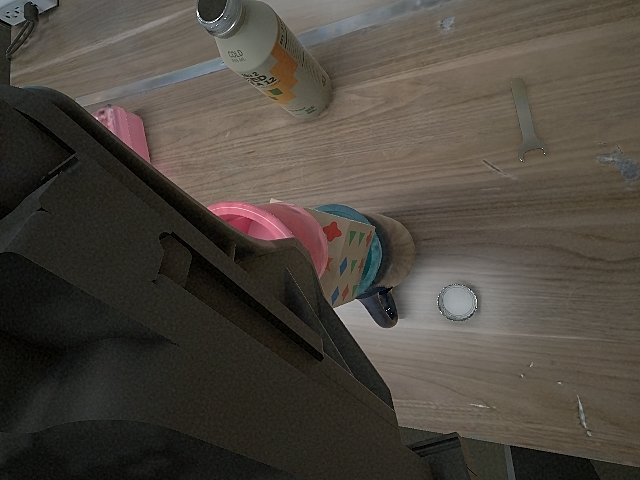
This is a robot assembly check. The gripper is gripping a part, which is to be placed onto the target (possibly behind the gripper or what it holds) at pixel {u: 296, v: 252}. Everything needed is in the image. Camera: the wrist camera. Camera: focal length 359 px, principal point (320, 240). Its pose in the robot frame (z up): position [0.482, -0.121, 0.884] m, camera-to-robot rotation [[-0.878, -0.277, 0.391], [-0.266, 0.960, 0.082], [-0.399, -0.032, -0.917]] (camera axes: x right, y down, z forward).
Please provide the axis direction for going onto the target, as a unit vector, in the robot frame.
[0.00, 0.00, -1.00]
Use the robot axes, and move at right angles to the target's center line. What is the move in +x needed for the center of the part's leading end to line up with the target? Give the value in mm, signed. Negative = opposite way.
0
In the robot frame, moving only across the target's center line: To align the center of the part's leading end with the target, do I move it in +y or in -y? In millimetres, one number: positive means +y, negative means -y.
4
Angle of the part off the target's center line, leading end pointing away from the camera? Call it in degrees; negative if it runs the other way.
0
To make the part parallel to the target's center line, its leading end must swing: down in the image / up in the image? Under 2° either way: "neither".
Down
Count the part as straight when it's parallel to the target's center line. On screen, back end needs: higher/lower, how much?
Higher, 19°
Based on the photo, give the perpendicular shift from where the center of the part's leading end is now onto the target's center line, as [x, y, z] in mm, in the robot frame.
[-0.2, 3.6, 0.0]
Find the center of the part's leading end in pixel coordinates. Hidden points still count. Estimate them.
(286, 246)
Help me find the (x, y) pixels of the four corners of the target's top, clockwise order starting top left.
(270, 197), (351, 219), (325, 313), (248, 282)
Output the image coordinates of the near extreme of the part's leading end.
(328, 247)
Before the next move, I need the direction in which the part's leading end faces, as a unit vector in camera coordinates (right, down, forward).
[0.38, -0.29, 0.88]
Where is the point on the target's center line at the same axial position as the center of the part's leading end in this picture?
(284, 252)
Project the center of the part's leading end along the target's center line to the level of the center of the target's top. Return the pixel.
(297, 247)
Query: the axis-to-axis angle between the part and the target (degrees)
19°
